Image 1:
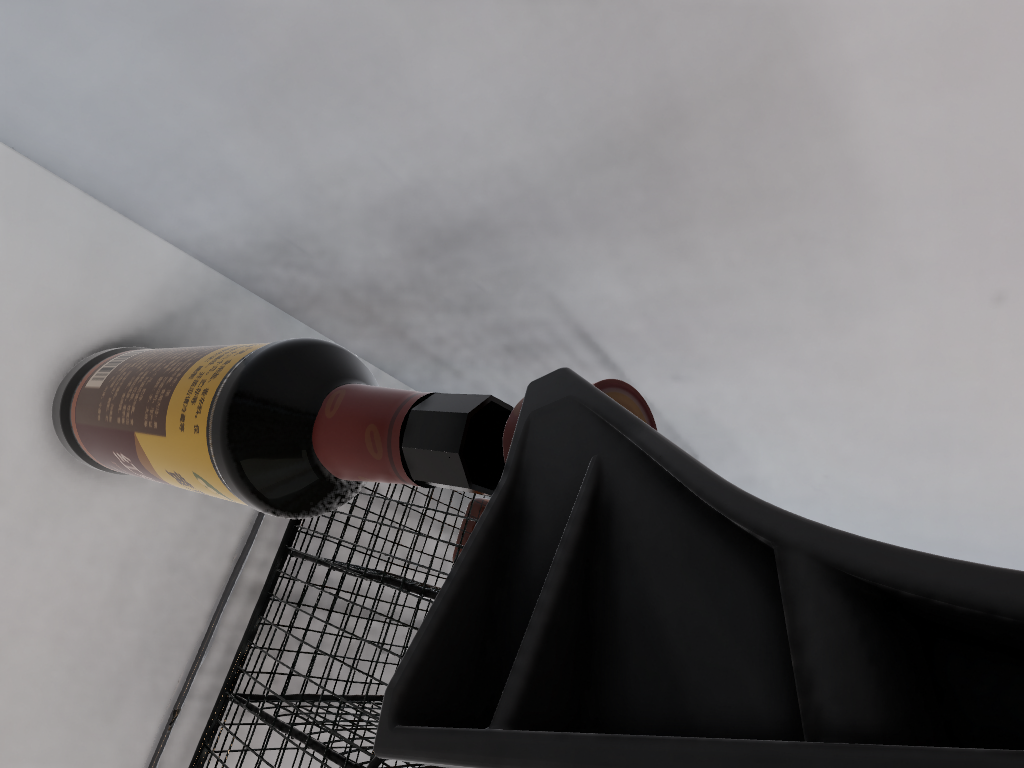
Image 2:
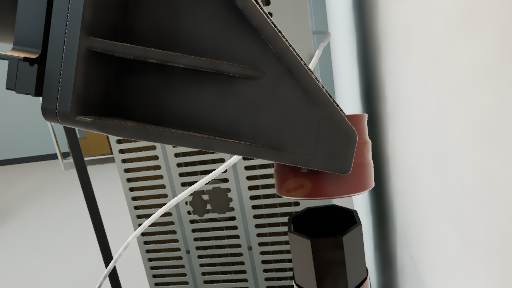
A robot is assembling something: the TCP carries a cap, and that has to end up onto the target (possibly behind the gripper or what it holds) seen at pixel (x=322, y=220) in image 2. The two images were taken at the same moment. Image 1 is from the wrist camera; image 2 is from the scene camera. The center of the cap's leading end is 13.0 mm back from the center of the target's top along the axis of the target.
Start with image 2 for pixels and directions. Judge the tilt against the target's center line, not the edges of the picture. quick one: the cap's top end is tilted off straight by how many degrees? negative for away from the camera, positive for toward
-16°

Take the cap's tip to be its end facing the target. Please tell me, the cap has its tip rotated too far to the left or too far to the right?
Too far to the left.

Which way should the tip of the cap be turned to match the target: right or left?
Right

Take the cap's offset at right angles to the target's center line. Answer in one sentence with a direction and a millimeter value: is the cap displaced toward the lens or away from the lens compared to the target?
It is displaced 5.8 mm toward the lens.

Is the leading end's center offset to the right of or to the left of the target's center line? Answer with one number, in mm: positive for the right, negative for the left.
1.7

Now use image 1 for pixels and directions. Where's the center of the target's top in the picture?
(492, 445)

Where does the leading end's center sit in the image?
(545, 449)

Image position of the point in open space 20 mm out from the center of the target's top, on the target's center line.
(556, 452)

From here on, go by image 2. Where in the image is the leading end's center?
(324, 193)

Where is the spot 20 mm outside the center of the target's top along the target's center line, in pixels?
(316, 167)

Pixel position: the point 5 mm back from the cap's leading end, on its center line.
(323, 177)

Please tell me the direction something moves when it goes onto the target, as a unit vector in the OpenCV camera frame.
[0.16, 0.95, 0.26]

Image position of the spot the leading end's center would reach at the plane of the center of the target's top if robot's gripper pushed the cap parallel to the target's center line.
(328, 228)

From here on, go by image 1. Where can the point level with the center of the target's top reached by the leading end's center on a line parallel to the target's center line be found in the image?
(506, 446)
